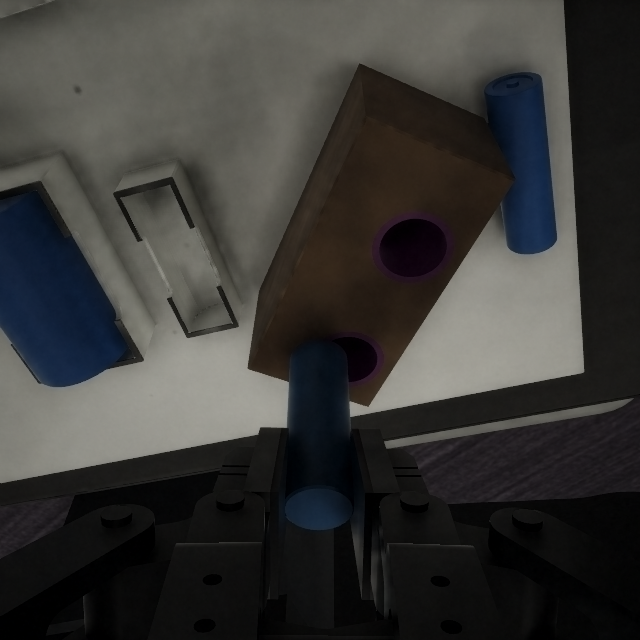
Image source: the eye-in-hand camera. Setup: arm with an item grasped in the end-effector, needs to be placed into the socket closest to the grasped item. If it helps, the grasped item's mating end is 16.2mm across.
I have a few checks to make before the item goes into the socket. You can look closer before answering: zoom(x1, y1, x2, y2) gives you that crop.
zoom(190, 260, 500, 570)
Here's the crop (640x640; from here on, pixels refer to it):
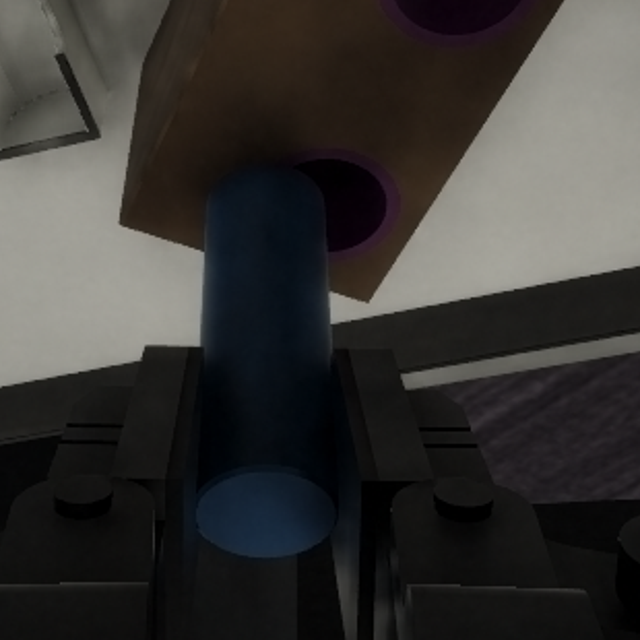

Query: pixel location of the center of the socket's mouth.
(325, 206)

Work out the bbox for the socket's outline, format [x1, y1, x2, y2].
[264, 158, 387, 252]

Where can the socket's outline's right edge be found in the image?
(387, 206)

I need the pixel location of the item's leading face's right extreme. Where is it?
(324, 205)

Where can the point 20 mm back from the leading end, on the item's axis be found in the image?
(266, 312)

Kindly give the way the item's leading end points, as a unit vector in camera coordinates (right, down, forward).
[-0.01, -0.61, 0.79]

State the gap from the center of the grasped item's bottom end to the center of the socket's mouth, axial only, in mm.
2

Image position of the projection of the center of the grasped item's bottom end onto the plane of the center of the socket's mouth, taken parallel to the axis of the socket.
(265, 196)

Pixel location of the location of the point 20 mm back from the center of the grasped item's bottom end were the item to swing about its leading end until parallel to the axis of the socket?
(263, 311)

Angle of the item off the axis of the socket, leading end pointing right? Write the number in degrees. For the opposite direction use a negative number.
-1.0

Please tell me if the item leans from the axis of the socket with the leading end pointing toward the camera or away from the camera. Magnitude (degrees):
0.7 degrees toward

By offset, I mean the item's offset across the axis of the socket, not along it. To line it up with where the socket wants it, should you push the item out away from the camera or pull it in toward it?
Push out

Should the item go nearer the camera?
No
